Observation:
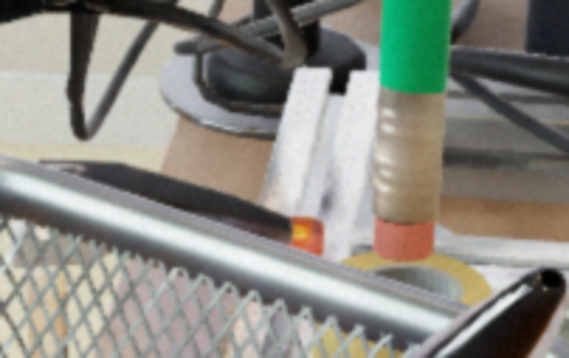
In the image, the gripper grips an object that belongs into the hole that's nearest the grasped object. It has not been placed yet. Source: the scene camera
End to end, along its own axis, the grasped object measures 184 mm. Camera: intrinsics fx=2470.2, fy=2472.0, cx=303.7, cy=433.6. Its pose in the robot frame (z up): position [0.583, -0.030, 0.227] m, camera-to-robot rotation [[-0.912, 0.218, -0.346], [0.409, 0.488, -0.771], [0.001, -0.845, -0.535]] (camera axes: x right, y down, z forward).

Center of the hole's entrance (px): (402, 292)
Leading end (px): (402, 254)
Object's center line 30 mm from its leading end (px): (416, 52)
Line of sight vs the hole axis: 61°
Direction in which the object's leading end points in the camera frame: [-0.04, 0.89, 0.46]
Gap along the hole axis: 6 mm
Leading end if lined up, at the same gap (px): (402, 254)
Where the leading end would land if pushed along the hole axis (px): (401, 292)
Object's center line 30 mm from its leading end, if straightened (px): (407, 59)

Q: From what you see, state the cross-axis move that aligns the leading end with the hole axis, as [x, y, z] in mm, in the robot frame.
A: [-0.1, -0.1, 0.0]

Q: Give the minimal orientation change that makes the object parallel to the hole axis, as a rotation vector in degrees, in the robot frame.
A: [-3, 4, 0]

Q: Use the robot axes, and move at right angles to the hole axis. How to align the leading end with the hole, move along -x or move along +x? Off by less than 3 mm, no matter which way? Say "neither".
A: neither

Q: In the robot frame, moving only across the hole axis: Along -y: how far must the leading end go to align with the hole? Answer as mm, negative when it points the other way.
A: 0

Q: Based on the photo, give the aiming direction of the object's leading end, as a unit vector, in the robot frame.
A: [0.07, 0.06, -1.00]

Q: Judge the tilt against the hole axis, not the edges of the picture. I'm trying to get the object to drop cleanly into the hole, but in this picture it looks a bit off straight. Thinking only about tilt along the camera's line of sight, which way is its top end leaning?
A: Away from the camera

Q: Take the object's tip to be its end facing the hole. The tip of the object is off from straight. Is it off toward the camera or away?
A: toward
